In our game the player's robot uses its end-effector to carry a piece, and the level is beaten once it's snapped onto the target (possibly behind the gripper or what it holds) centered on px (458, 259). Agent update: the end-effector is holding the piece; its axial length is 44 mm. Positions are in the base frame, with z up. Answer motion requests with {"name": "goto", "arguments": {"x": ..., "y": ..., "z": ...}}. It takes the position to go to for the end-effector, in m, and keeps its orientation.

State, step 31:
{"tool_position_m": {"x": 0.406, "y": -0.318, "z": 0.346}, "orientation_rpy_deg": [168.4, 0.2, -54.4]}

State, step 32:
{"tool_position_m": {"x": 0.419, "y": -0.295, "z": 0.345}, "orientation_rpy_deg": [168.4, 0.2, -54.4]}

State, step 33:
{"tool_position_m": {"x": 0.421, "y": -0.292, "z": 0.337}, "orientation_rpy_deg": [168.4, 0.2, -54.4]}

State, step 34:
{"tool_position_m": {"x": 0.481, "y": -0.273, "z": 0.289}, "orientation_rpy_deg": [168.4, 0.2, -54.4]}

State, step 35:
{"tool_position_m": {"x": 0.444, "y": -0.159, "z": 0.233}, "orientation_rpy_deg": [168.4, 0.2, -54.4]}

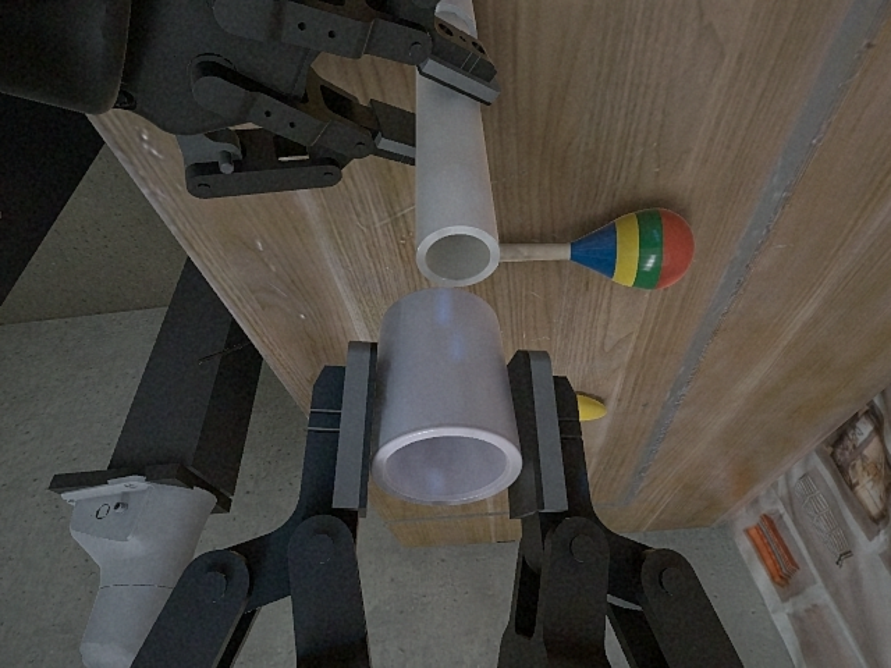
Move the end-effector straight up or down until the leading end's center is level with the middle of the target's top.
{"name": "goto", "arguments": {"x": 0.444, "y": -0.159, "z": 0.205}}

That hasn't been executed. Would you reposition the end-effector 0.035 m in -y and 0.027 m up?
{"name": "goto", "arguments": {"x": 0.444, "y": -0.194, "z": 0.260}}

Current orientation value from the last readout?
[168.4, 0.2, -54.4]
